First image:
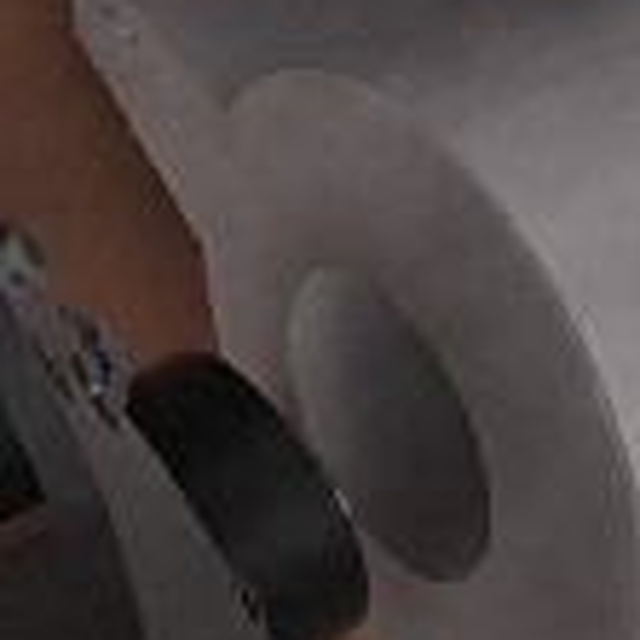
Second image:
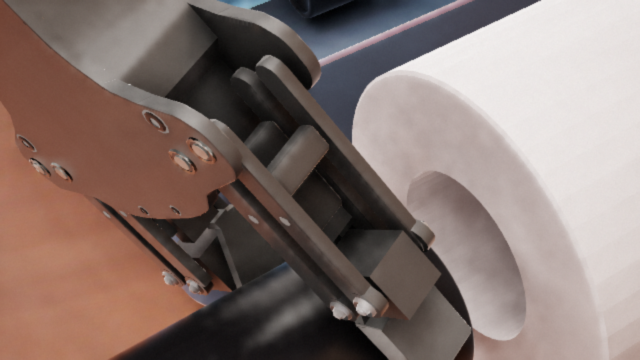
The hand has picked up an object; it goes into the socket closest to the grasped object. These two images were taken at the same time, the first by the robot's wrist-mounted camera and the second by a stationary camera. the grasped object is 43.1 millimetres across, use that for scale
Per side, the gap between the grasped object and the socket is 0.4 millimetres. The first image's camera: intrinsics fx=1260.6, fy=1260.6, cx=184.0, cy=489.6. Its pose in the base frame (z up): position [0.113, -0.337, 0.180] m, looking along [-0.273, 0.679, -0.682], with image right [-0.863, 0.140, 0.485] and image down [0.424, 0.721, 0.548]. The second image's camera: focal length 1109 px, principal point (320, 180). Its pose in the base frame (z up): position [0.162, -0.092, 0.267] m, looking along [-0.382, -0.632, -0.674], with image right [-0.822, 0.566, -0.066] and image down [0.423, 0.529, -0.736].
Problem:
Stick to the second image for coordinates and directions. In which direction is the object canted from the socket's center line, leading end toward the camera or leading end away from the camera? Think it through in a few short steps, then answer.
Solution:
If it were straight, the object would be seen about 67° from end-on
It's seen about 60° from end-on
Its back end leans 67 - 60 = 7° toward the camera, so its leading end points away from the camera
=> away

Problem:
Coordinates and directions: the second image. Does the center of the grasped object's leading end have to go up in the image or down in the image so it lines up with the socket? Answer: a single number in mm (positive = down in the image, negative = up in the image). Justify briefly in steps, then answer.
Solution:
Leading end at (408, 301), socket at (463, 256)
Gap along the axis ≈ 17.5 mm
Pushed straight in, it lands at (469, 267)
Its miss has a component of 12.5 px down in the image
Scale that way ≈ 4.31 px/mm
Offset = 12.5 / 4.31 = 2.9 mm
=> -2.9
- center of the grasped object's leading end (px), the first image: (260, 491)
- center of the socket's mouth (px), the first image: (381, 430)
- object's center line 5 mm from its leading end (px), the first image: (230, 512)
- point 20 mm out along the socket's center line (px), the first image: (250, 493)
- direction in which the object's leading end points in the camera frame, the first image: [0.80, -0.52, 0.30]
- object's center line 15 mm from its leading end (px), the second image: (358, 330)
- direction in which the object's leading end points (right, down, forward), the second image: [0.79, -0.38, 0.49]
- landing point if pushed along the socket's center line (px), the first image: (373, 437)
